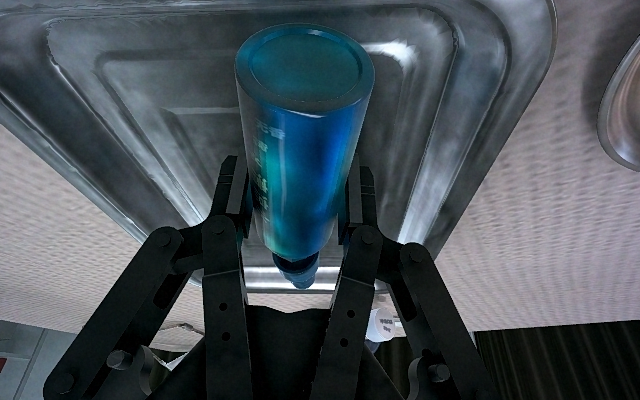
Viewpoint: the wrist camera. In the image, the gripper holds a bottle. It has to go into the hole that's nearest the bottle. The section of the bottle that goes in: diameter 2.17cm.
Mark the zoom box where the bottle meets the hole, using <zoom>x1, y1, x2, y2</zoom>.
<zoom>200, 140, 360, 300</zoom>
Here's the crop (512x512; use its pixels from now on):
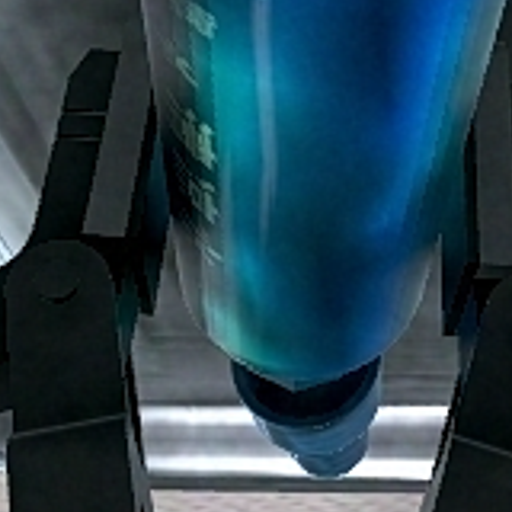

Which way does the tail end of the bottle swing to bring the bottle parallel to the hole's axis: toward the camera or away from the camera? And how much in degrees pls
Away, 3°

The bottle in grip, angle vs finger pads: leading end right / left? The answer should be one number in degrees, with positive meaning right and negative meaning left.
0

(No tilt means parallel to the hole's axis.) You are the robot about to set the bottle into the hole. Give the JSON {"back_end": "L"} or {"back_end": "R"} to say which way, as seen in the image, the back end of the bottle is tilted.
{"back_end": "R"}

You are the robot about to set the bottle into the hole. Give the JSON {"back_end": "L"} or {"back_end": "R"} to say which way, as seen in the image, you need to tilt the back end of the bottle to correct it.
{"back_end": "L"}

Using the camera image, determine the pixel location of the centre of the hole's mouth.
[305, 356]

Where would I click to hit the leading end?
[299, 331]

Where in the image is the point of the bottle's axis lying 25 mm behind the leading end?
[303, 267]

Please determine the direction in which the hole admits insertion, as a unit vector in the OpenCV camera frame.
[0.06, 0.53, 0.84]

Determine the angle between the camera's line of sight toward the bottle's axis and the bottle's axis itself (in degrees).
24°

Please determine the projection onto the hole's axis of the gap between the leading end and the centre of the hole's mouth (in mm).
12.0 mm

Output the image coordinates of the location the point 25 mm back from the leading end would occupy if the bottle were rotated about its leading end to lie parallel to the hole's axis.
[280, 265]

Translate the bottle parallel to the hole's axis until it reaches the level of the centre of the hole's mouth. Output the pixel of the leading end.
[306, 357]
